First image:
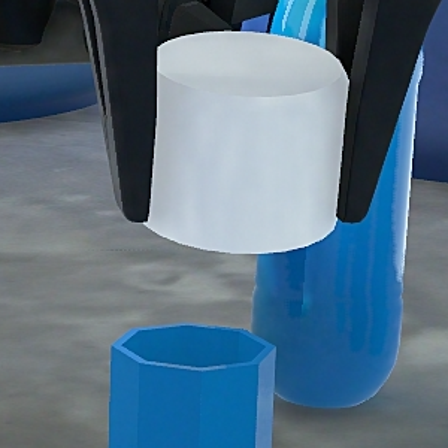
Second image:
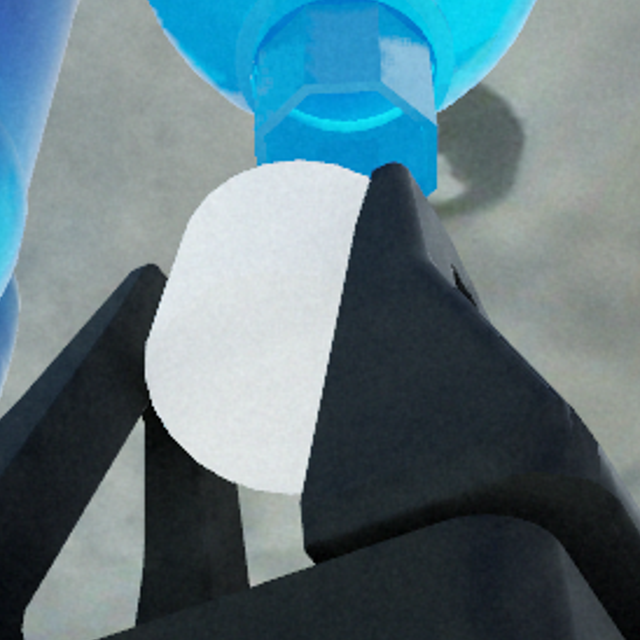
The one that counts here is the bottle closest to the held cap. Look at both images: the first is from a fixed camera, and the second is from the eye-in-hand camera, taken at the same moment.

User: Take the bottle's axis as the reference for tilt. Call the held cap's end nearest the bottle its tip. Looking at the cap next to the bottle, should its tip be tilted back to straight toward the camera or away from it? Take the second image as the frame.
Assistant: Its tip should be tilted back toward the camera.
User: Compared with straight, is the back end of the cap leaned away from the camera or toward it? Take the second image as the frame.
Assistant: Toward the camera
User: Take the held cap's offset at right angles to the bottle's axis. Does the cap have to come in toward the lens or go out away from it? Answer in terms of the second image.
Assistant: in
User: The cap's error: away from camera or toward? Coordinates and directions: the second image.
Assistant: Away from the camera.
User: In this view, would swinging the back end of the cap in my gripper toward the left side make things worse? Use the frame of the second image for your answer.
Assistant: Yes
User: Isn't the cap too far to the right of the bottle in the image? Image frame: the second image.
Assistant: No
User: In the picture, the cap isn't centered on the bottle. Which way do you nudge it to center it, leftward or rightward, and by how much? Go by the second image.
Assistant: Rightward, 5 mm
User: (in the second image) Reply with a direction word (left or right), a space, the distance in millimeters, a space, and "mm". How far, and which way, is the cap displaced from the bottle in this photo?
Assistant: left 5 mm
